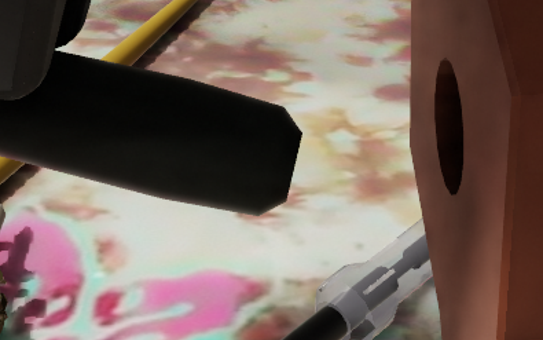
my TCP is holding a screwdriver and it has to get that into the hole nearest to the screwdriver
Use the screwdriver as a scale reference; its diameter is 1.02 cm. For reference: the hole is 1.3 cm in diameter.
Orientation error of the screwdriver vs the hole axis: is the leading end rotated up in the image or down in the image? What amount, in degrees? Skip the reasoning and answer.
18° down
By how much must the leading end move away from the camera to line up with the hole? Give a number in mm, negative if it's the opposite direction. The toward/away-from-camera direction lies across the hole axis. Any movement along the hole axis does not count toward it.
9
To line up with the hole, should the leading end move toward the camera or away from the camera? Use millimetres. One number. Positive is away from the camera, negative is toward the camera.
9
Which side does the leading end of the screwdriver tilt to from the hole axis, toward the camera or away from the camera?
toward
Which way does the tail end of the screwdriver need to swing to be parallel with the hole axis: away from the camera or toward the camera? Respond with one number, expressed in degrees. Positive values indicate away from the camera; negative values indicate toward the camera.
-3
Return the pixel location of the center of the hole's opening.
x=448, y=126
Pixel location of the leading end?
x=294, y=167
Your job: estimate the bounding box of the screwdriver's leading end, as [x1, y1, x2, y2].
[282, 118, 306, 216]
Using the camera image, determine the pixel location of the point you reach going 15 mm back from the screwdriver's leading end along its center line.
x=118, y=125
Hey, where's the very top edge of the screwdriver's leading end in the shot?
x=306, y=117
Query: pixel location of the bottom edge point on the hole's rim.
x=453, y=196
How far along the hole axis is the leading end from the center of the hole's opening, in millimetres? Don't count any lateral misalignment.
15 mm
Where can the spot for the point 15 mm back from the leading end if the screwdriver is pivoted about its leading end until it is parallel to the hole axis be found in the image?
x=112, y=180
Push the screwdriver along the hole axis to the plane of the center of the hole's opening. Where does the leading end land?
x=470, y=154
